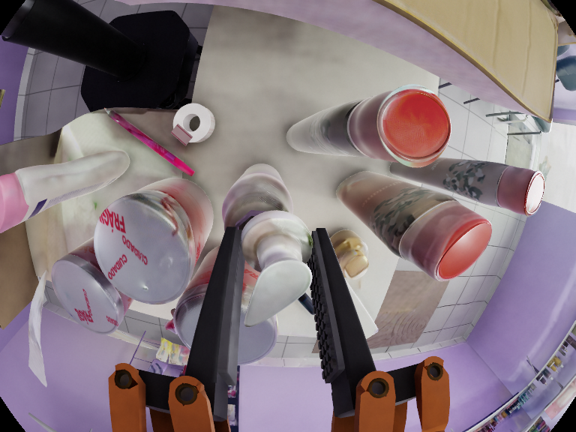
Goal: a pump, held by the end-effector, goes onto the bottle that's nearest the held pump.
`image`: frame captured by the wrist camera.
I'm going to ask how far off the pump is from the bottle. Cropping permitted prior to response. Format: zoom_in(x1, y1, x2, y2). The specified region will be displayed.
zoom_in(210, 160, 370, 320)
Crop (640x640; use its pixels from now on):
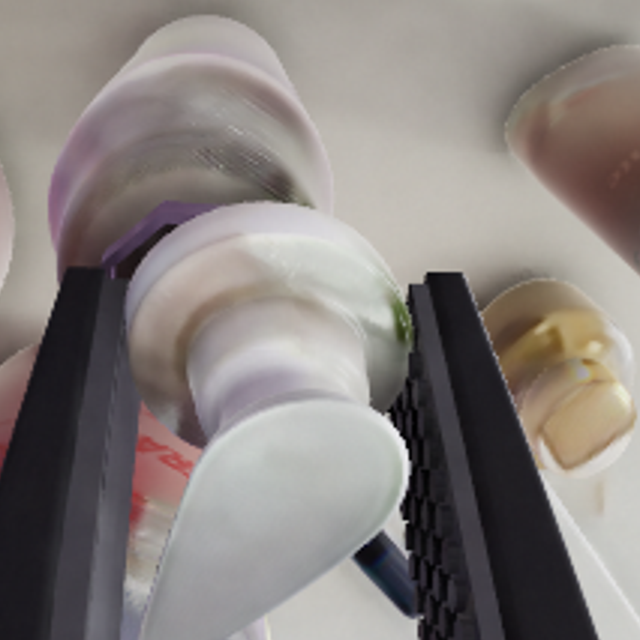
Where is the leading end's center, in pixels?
(261,320)
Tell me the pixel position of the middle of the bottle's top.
(196,308)
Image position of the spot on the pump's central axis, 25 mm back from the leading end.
(280,474)
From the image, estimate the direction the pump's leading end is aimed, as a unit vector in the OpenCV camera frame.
[-0.11, -0.48, 0.87]
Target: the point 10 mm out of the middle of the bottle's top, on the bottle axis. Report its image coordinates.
(196,341)
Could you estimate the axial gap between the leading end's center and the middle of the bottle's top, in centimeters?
1.16 cm
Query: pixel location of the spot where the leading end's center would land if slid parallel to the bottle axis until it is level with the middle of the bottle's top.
(255,283)
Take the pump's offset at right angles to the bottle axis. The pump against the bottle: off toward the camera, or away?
toward the camera
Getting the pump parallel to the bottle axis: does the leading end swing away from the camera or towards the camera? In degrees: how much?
Away, 11°
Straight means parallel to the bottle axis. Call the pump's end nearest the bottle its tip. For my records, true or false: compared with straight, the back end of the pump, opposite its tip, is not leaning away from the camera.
False
